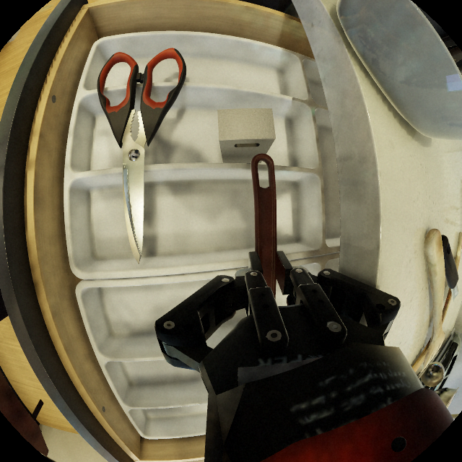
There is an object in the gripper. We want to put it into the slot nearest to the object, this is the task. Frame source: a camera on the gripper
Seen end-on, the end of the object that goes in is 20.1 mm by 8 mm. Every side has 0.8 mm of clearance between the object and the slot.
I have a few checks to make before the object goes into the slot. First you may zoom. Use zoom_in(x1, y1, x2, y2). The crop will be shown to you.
zoom_in(200, 120, 330, 250)
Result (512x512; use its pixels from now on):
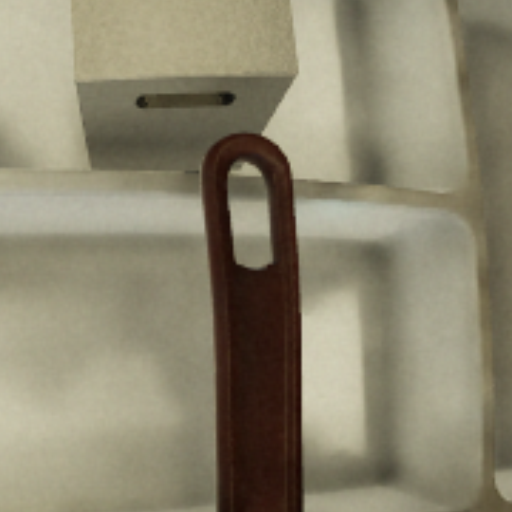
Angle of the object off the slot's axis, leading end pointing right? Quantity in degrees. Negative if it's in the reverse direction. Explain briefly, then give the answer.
Leading end at (242, 133)
50 mm back along its center line: (256, 364)
If it were straight, that would be at (258, 364)
The difference has a component of 1.8 px left
At about 4.73 px/mm, that's 1.8 / 4.73 = 0.4 mm
Its rear end leans asin(0.4 / 50) = 0° that way
=> 0
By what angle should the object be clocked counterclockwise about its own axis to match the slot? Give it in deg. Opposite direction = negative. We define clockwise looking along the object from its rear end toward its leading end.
8
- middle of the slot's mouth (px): (185, 100)
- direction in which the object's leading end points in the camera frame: [-0.05, -0.99, -0.10]
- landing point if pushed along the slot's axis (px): (239, 99)
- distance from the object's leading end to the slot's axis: 11.8 mm
